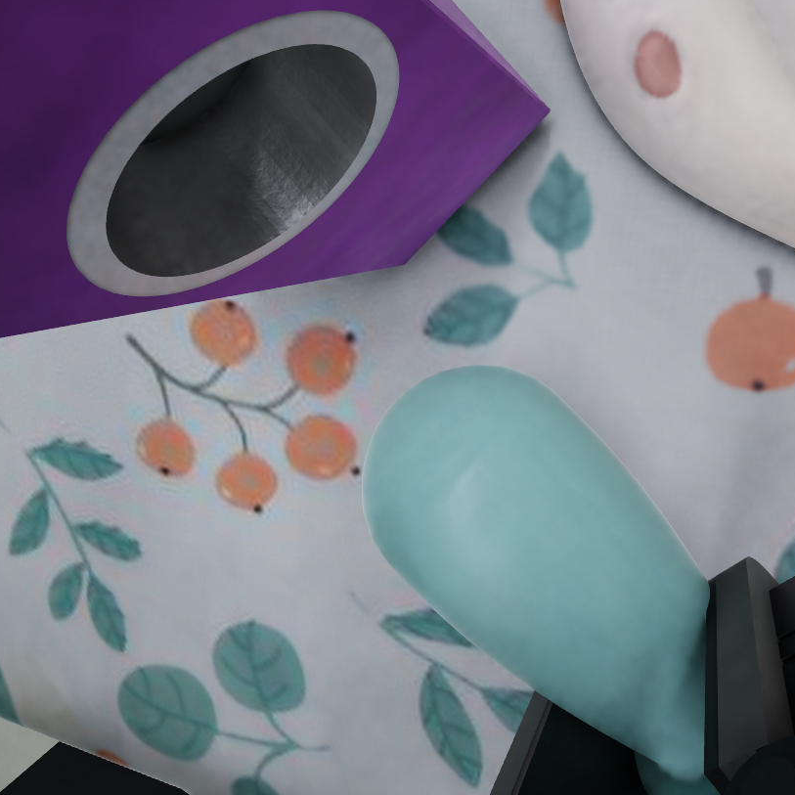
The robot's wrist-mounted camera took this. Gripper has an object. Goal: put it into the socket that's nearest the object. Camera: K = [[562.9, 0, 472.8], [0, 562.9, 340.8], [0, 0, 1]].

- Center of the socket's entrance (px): (257, 174)
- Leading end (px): (397, 398)
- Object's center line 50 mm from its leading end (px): (639, 640)
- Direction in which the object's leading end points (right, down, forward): [-0.70, -0.71, -0.05]
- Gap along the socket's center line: 3.30 cm
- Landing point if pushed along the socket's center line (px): (251, 225)
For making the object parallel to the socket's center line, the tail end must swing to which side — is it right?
No
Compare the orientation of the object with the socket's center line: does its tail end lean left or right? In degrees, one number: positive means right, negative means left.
+5
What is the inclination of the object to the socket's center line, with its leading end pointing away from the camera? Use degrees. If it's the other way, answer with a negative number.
-6
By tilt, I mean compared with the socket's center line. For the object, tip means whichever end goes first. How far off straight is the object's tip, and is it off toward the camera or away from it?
6°, toward the camera
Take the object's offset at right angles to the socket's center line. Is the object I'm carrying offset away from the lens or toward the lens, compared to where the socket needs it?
It's offset away from the lens.
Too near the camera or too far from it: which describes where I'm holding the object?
Too far from it.
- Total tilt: 7°
